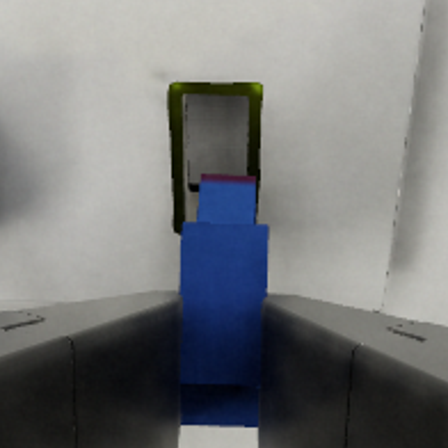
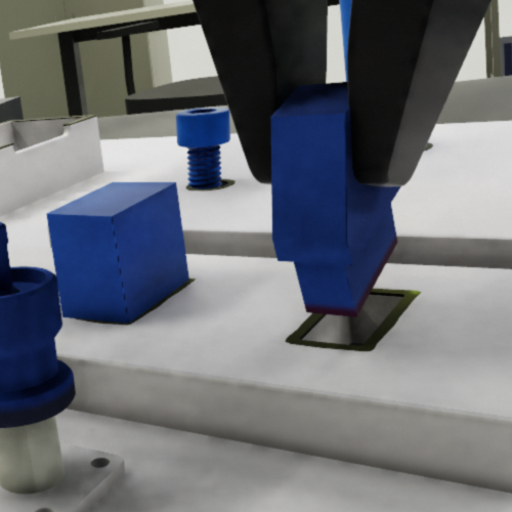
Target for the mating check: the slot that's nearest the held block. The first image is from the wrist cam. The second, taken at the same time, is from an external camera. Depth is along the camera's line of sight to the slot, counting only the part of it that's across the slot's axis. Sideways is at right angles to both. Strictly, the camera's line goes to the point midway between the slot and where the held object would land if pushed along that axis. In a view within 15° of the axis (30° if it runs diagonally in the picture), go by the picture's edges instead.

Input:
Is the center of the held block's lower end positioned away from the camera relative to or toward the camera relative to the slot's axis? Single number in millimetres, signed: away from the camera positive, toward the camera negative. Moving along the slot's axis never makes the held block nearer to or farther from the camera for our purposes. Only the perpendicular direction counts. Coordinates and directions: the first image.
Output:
4

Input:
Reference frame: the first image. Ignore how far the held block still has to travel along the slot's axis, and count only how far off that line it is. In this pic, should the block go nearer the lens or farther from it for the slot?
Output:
Nearer

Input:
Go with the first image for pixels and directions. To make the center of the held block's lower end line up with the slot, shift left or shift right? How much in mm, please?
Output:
Left, 2 mm

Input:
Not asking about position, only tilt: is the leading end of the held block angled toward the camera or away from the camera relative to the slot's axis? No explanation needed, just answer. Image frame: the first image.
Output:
Toward

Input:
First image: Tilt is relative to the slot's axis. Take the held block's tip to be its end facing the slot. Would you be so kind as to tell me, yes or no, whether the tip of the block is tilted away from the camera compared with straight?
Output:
No

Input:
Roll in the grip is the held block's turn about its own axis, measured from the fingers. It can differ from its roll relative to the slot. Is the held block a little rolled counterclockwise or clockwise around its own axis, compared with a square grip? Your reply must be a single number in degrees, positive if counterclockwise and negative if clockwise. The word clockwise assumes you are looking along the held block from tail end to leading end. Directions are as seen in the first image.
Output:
-1
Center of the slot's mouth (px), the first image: (215, 164)
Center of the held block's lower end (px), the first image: (226, 223)
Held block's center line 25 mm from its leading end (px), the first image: (219, 395)
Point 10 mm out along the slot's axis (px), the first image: (212, 208)
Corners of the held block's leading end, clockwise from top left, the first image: (200, 173), (255, 175), (249, 267), (200, 265)
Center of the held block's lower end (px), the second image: (352, 276)
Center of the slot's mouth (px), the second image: (353, 316)
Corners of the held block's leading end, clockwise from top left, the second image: (349, 240), (398, 242), (356, 318), (304, 313)
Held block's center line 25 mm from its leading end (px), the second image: (320, 108)
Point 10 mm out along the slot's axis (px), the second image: (348, 248)
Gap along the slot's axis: 7 mm
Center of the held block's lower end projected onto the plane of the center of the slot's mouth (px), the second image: (357, 327)
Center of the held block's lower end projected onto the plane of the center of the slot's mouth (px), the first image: (227, 190)
